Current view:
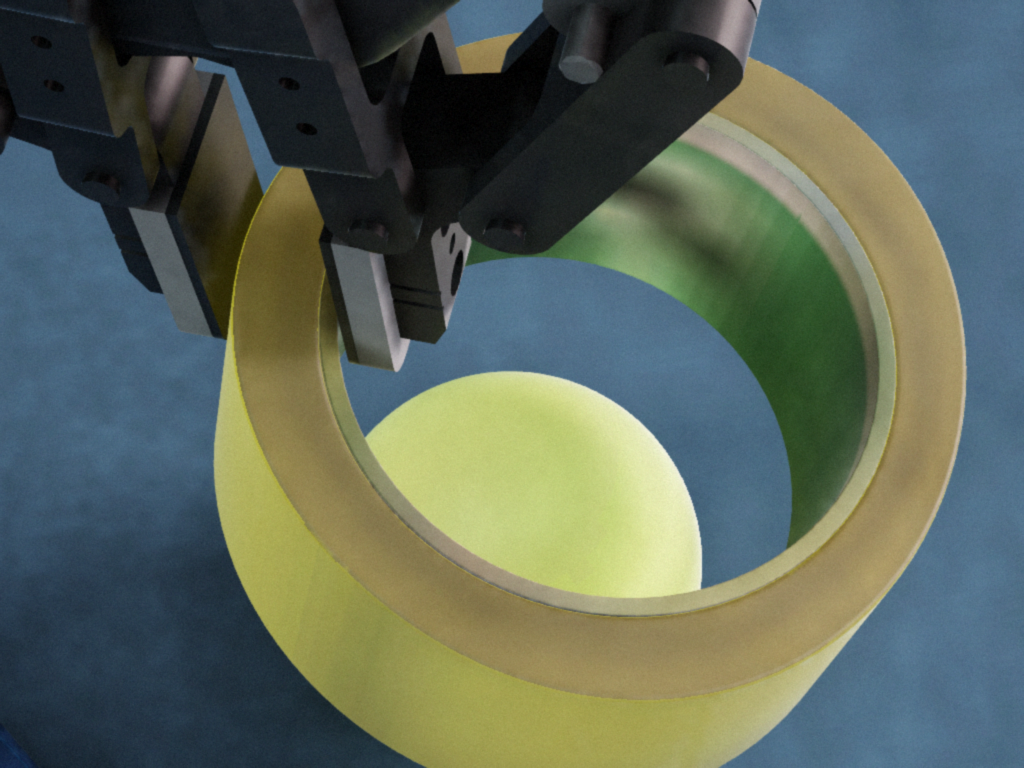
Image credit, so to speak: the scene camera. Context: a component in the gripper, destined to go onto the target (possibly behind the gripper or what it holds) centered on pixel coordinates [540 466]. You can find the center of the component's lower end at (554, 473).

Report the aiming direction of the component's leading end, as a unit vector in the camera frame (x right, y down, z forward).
[-0.15, 0.41, 0.90]
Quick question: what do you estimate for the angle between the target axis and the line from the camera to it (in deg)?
32
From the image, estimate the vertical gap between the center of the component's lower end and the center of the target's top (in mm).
11.2
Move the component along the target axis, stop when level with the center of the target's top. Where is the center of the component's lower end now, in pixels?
(542, 509)
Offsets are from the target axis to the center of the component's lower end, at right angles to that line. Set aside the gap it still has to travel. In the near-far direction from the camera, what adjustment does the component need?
Move it farther from the camera.
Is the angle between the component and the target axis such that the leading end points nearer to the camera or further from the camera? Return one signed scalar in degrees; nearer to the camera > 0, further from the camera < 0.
-8
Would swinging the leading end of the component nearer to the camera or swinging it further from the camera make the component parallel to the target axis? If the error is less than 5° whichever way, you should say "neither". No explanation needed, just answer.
Nearer
